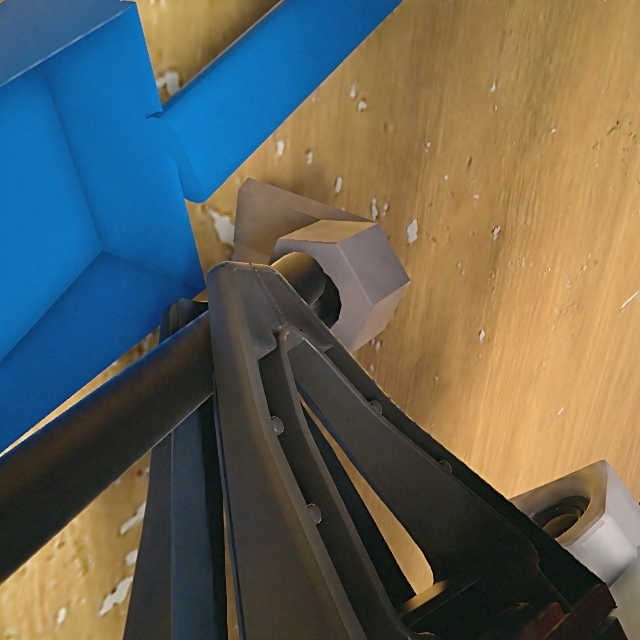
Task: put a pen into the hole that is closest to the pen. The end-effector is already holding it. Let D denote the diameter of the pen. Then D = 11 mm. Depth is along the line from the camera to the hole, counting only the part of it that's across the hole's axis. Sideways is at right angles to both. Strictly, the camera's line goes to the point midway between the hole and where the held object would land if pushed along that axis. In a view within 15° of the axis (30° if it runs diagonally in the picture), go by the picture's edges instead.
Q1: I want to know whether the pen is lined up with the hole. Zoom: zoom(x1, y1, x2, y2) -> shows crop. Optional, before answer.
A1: zoom(200, 190, 390, 380)
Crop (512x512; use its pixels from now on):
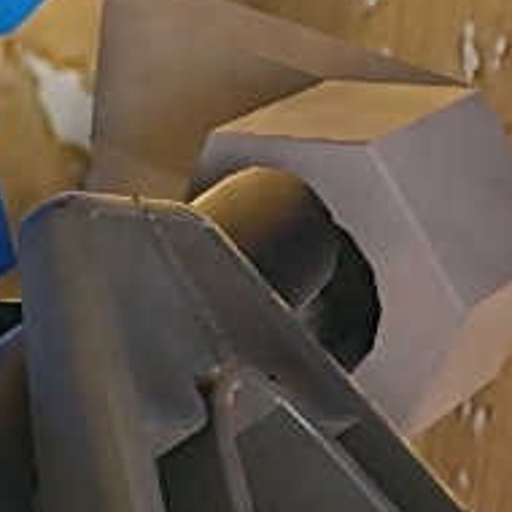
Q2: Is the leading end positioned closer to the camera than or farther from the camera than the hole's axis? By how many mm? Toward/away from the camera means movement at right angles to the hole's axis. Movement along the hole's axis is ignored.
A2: closer, 3.6 mm
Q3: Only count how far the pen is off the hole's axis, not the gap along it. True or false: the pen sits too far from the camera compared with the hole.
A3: False
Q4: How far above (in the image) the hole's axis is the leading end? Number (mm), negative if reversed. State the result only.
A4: 5.0
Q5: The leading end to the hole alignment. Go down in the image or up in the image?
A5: down
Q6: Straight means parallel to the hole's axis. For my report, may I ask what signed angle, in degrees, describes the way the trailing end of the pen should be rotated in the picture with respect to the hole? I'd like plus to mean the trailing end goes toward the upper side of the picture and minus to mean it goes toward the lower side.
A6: +5.9°
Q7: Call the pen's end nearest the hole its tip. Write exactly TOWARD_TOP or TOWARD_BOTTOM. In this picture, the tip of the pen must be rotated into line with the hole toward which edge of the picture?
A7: TOWARD_BOTTOM
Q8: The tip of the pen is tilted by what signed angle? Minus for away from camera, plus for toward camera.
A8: -6.3°
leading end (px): (277, 232)
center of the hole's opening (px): (298, 294)
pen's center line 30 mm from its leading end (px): (84, 386)
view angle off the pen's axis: 31.0°
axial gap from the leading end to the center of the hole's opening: 3.3 mm
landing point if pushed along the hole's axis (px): (300, 220)
